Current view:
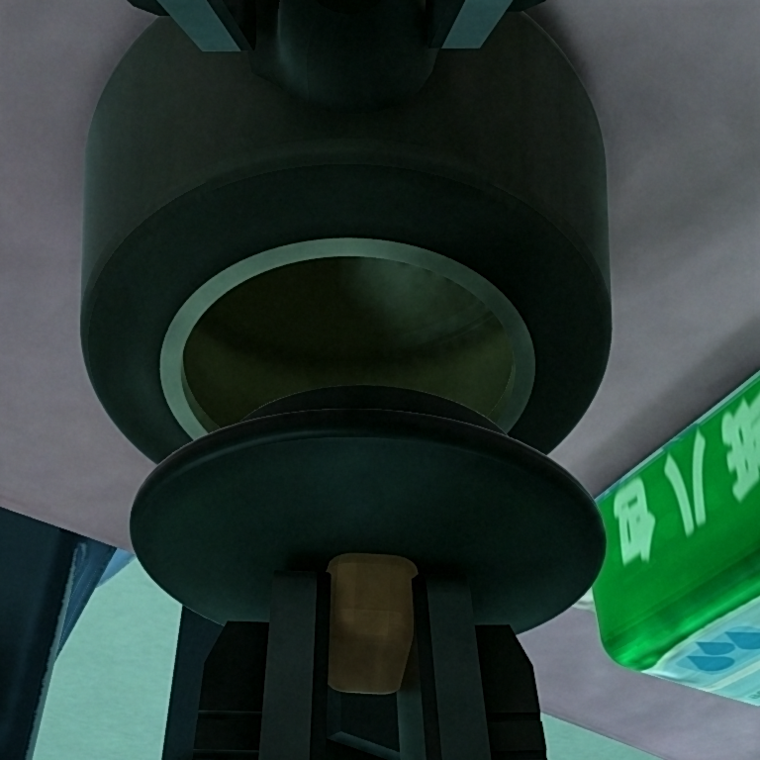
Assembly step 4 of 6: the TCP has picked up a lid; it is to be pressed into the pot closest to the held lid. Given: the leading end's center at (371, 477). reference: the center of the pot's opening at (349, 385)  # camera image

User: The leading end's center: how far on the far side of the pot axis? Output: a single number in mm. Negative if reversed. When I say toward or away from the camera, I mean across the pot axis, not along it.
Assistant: -7.5
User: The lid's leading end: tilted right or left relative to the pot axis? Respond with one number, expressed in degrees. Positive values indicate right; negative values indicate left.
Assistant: 4
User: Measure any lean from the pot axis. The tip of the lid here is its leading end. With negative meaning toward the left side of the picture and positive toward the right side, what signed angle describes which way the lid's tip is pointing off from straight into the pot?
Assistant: +4°
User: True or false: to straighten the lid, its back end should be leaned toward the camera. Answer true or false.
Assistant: true
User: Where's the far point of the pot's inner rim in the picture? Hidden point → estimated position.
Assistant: (352, 485)
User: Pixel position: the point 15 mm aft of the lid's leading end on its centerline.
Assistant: (366, 577)
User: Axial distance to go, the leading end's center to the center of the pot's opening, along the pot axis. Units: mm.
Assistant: 24.4 mm
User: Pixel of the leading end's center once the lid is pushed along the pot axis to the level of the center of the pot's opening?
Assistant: (367, 352)
